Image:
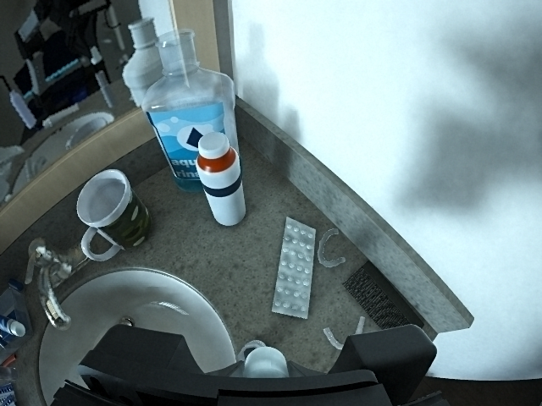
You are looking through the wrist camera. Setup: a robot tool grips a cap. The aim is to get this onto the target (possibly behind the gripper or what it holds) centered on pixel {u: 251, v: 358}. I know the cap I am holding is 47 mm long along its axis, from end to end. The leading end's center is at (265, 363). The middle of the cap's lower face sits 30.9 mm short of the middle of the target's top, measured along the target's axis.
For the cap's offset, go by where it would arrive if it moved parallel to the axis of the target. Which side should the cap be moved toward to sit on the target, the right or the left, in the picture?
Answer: left
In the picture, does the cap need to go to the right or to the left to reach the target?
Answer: It needs to go to the left.
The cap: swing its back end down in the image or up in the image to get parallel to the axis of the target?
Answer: Up
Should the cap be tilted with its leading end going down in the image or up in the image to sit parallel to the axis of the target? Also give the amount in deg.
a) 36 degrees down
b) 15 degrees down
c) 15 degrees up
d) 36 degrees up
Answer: b
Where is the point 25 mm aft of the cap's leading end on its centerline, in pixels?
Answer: (265, 376)
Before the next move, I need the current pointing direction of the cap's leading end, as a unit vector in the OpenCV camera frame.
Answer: [-0.02, 0.29, 0.96]
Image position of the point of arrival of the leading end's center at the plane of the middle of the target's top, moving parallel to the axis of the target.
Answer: (265, 359)
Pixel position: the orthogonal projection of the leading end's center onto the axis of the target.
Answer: (249, 362)
